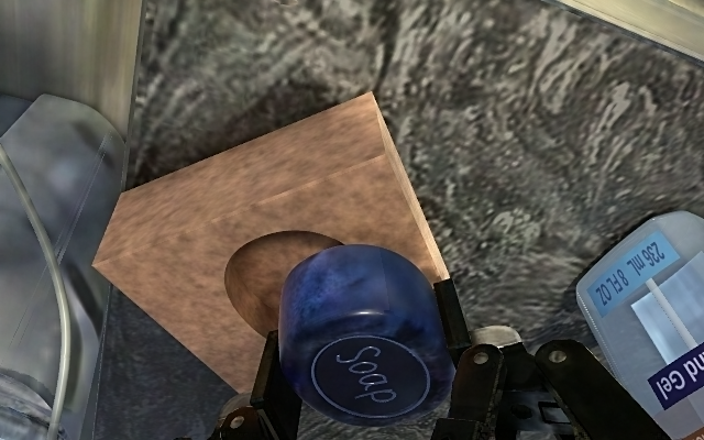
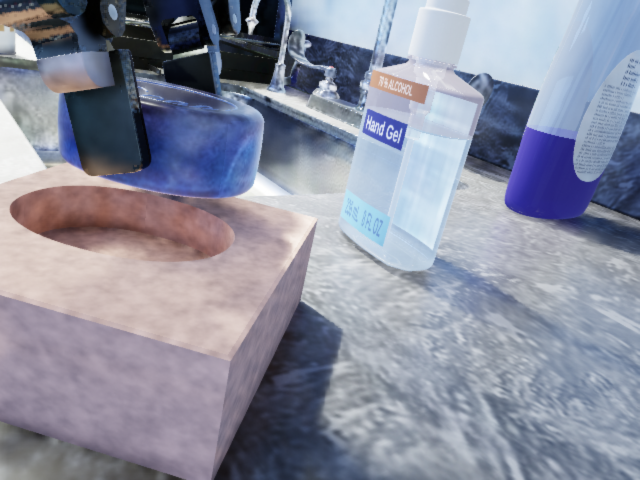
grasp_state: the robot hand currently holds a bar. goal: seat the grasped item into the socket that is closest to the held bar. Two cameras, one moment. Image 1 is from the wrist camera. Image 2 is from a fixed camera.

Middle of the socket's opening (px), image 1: (308,299)
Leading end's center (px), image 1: (363,309)
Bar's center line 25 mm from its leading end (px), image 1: (371,369)
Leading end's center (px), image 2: (159,169)
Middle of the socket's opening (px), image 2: (127,219)
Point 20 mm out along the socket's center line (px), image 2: (130,164)
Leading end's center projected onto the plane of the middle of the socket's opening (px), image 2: (156,202)
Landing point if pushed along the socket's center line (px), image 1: (360,282)
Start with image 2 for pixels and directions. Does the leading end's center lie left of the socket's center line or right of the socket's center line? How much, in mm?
Right, 9.8 mm
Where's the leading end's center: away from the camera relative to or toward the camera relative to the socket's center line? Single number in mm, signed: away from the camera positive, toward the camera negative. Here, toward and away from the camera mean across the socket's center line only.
19.9
